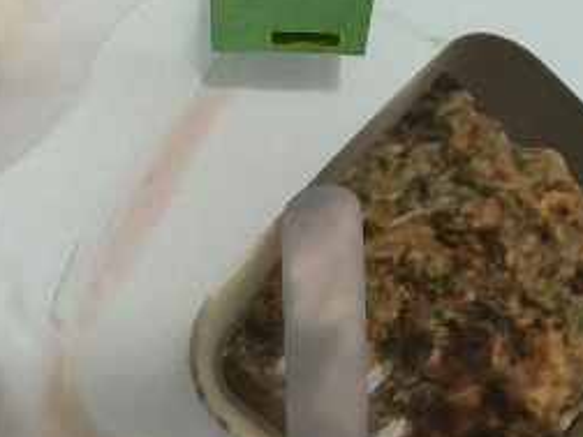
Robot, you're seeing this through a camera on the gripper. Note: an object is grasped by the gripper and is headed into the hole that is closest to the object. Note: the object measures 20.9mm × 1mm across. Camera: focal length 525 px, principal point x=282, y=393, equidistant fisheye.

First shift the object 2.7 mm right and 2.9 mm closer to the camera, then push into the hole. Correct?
Not yet. Tilt the object's tail end 4 deg right and 6 deg closer to the camera, pivoting on its leading end. Twist it 19 deg clockwise, as seen from its tail end. Then make that move, and slide it straight in.

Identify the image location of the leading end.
x=319, y=185

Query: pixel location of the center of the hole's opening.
x=305, y=38

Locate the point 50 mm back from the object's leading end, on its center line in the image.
x=325, y=356

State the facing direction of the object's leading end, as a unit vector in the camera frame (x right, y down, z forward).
[0.01, -0.94, 0.34]

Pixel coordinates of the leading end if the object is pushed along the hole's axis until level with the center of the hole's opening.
x=299, y=46
